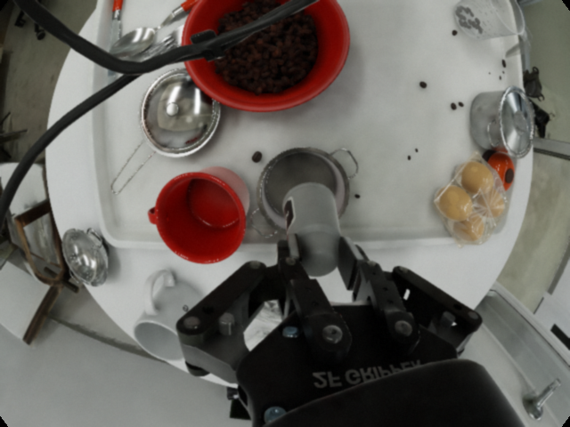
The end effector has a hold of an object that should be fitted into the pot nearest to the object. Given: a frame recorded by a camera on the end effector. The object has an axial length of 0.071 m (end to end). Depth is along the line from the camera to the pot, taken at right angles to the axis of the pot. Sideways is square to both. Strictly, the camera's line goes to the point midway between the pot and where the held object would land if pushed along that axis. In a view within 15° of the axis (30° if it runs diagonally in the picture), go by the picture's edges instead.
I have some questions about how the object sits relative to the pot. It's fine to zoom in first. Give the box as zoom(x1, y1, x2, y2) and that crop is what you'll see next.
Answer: zoom(230, 80, 440, 290)
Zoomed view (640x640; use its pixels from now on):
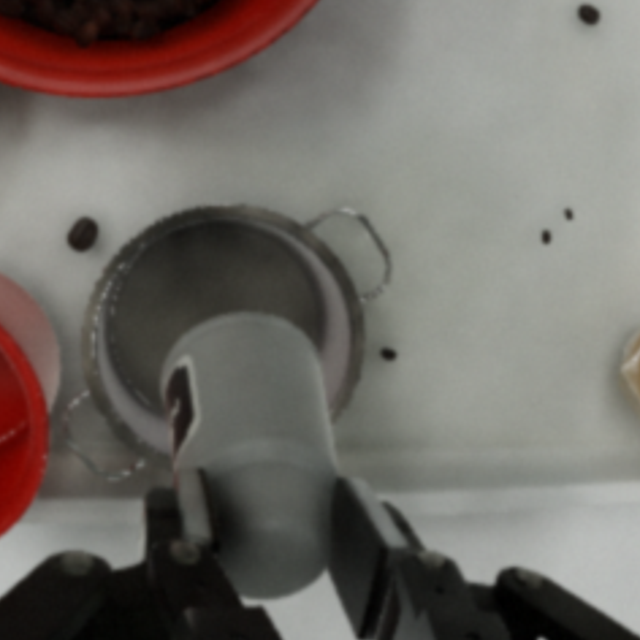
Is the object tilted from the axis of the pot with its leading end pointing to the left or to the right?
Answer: Right
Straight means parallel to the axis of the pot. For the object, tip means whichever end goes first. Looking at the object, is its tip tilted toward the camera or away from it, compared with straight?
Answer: toward
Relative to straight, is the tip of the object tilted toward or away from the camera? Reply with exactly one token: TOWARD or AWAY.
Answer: TOWARD
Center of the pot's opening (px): (225, 348)
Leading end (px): (241, 380)
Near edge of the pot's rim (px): (170, 228)
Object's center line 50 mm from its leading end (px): (260, 502)
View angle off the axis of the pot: 16°
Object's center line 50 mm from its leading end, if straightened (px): (270, 444)
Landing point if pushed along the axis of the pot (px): (227, 348)
